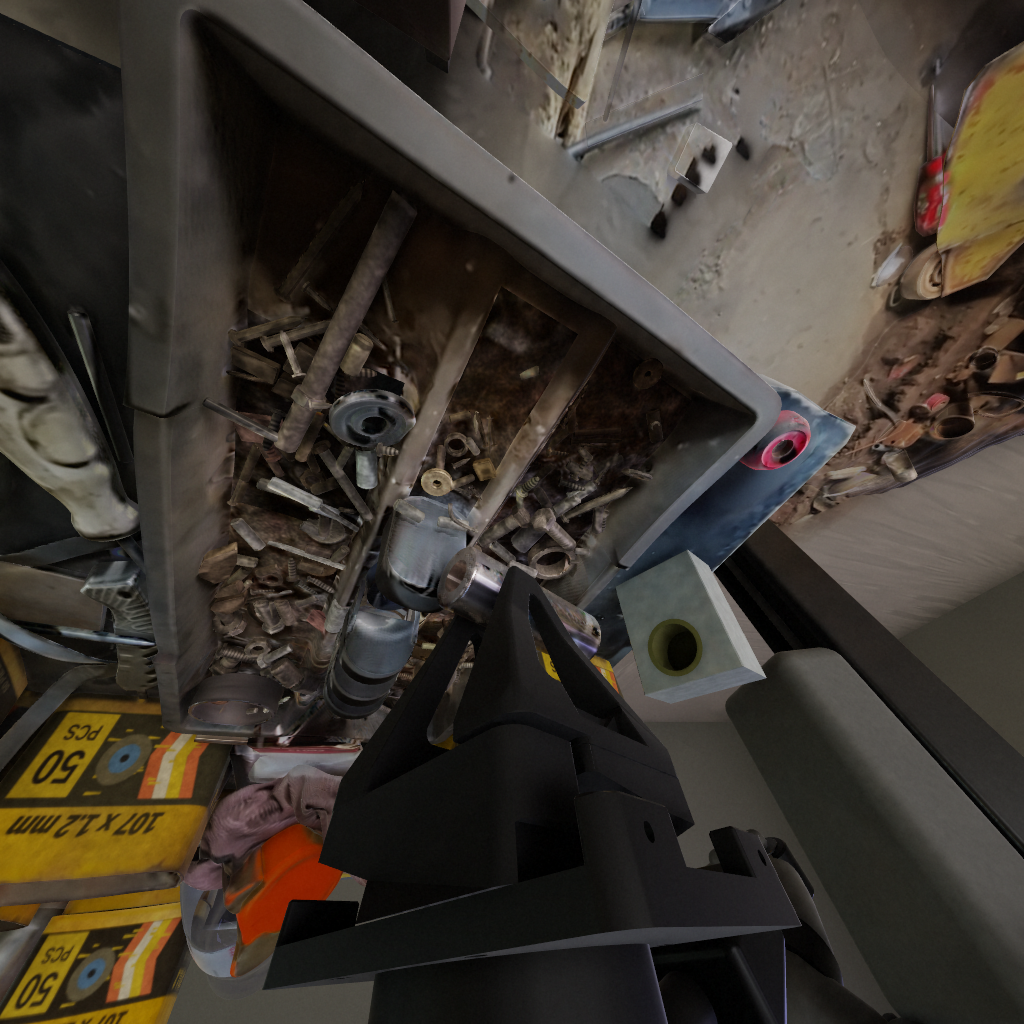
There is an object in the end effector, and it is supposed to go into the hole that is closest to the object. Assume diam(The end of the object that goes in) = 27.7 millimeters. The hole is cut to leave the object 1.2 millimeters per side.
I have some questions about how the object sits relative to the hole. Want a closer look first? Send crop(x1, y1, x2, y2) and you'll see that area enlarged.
crop(350, 450, 730, 830)
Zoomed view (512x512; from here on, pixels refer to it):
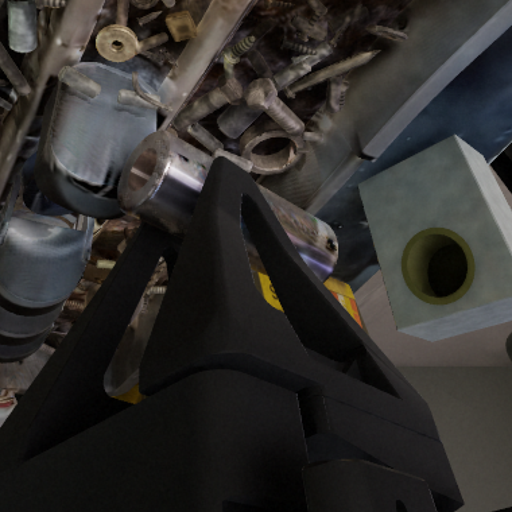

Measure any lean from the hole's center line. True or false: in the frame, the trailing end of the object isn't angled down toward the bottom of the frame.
True

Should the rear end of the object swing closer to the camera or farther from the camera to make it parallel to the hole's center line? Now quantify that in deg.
0°

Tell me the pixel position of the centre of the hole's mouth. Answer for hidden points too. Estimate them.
(435, 264)

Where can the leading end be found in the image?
(310, 254)

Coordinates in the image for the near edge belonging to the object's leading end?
(336, 267)

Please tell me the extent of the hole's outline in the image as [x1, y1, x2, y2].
[407, 234, 467, 297]

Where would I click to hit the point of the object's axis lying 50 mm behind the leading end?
(216, 209)

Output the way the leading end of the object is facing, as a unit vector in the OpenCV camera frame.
[0.73, 0.49, 0.48]

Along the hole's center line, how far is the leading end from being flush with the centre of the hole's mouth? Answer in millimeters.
84.4 mm

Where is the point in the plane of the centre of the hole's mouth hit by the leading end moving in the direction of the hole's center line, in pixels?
(425, 299)
